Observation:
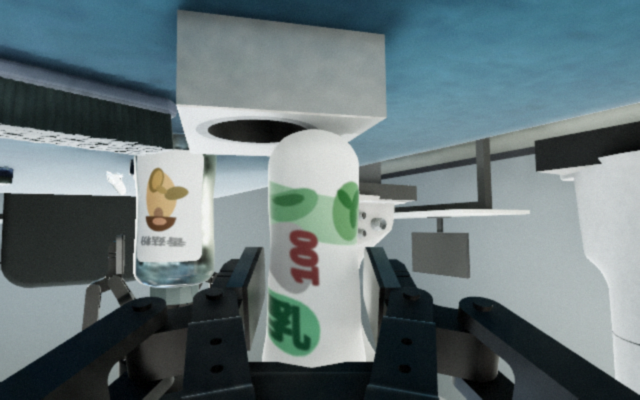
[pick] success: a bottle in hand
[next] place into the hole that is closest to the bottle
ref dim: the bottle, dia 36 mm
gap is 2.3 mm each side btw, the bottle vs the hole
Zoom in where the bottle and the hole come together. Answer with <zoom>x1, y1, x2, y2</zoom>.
<zoom>120, 30, 490, 400</zoom>
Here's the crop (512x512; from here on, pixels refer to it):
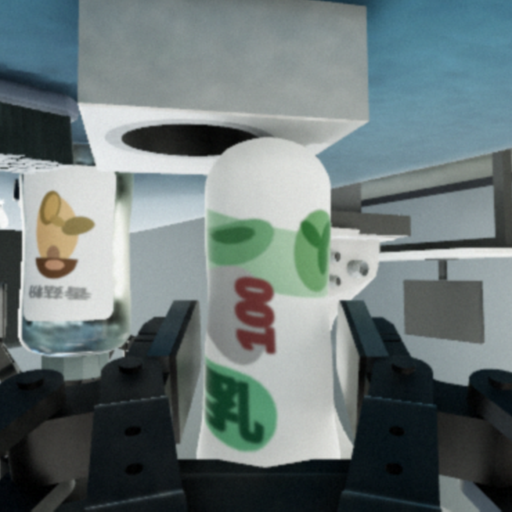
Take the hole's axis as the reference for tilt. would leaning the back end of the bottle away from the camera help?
yes
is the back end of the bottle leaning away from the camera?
no
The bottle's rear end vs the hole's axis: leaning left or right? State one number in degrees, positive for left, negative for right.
1
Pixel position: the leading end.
(267, 150)
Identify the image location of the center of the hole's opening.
(192, 142)
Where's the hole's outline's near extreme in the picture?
(186, 123)
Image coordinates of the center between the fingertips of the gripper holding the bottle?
(268, 339)
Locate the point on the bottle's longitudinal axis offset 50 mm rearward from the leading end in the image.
(268, 319)
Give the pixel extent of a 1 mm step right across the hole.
3.4
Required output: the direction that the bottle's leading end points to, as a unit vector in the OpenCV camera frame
[-0.01, -0.96, 0.29]
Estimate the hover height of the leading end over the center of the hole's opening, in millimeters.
2.8 mm
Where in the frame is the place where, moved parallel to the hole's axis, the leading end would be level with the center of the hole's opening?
(267, 141)
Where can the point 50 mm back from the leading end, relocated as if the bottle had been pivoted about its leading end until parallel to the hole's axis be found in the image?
(269, 320)
